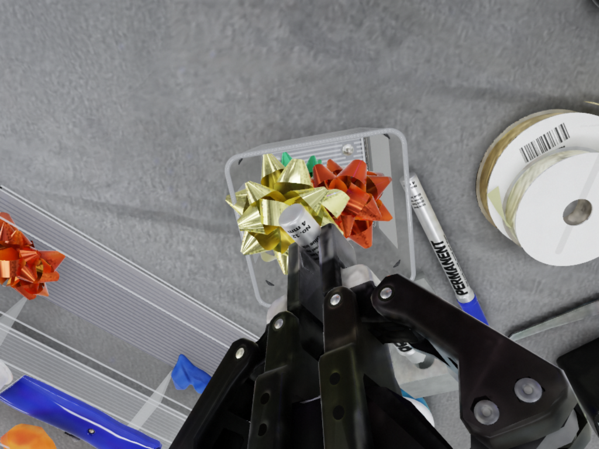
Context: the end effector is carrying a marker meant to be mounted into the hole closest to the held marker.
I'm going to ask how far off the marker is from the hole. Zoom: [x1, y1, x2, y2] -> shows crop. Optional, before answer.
[370, 310, 470, 410]
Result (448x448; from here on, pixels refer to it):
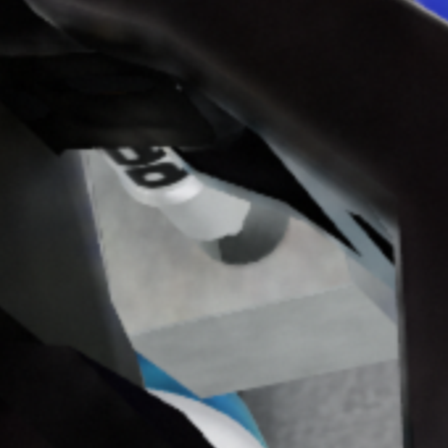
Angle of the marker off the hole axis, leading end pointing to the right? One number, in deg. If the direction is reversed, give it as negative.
2
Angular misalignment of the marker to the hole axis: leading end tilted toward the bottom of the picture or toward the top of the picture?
Down
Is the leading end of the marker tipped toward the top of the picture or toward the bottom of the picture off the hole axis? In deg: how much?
7° down
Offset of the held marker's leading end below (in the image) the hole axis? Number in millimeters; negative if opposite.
3.7
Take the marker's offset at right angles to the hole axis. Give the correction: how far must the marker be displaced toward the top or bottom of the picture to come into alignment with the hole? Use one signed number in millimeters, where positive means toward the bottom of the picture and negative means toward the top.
-3.7 mm
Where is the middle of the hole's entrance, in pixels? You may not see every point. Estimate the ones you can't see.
(237, 212)
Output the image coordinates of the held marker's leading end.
(235, 227)
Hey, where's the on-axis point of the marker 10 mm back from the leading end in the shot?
(204, 193)
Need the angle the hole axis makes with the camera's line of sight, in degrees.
26
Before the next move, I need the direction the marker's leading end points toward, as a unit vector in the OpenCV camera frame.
[0.57, 0.63, 0.53]
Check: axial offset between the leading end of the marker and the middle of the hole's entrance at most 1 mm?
No
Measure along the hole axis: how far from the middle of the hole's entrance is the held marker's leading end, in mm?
4.5 mm
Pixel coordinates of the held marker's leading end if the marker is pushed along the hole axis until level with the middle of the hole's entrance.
(246, 238)
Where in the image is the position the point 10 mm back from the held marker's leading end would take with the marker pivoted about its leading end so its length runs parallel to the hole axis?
(207, 202)
